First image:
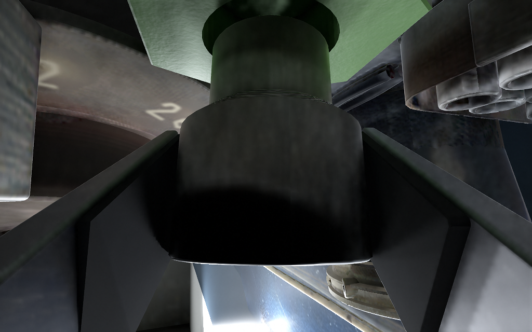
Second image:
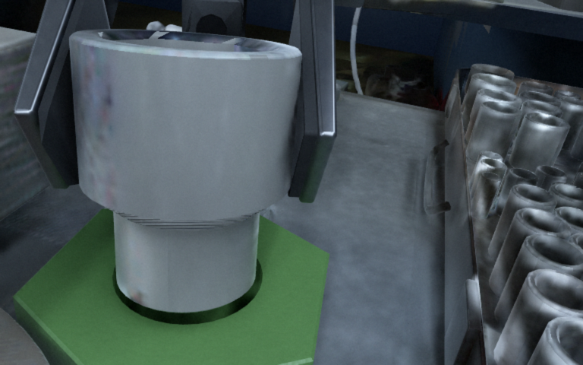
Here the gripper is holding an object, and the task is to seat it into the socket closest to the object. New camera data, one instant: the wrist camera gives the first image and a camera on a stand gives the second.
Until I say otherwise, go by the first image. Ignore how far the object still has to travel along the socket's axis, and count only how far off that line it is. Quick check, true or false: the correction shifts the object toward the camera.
True
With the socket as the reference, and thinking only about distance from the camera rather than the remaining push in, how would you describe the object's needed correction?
Closer to the camera
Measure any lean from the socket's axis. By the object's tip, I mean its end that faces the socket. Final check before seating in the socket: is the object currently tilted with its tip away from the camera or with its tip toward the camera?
It is tilted with its tip 8° away from the camera.
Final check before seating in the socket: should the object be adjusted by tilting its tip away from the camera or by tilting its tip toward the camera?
It should be adjusted by tilting its tip 8° toward the camera.
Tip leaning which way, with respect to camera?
Away from the camera.
